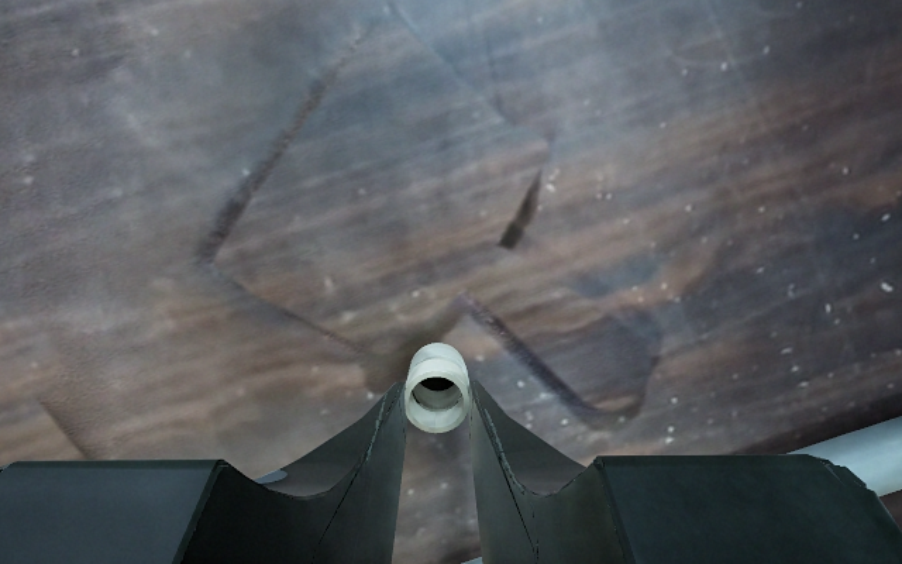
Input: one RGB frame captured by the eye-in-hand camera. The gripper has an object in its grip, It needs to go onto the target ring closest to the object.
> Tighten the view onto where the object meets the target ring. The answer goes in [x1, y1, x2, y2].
[370, 300, 520, 450]
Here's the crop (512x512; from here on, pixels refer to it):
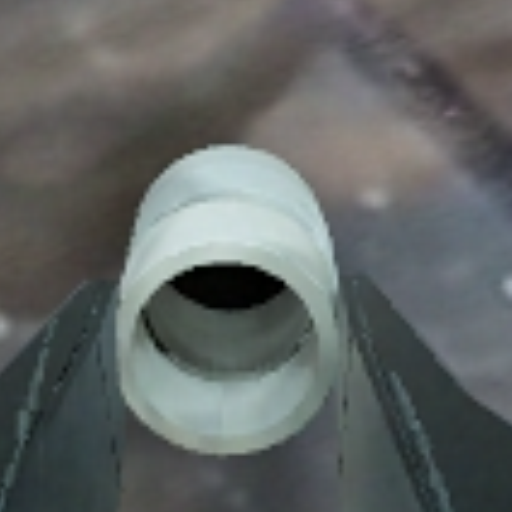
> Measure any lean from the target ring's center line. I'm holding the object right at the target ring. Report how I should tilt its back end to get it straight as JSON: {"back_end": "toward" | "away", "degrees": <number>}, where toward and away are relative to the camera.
{"back_end": "toward", "degrees": 4}
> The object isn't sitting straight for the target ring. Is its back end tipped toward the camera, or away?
Away
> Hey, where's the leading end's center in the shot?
(227, 301)
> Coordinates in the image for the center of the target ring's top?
(230, 291)
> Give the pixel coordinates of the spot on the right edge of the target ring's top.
(337, 294)
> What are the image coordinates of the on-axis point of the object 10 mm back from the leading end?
(225, 348)
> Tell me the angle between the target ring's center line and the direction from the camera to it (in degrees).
20
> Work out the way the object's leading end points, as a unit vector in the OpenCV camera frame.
[0.00, -0.19, 0.98]
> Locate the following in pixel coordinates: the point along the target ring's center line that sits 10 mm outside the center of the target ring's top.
(229, 329)
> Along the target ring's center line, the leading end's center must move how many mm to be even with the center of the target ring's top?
2 mm
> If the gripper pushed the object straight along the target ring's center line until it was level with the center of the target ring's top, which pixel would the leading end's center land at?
(228, 294)
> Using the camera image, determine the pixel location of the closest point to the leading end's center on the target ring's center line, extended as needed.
(230, 298)
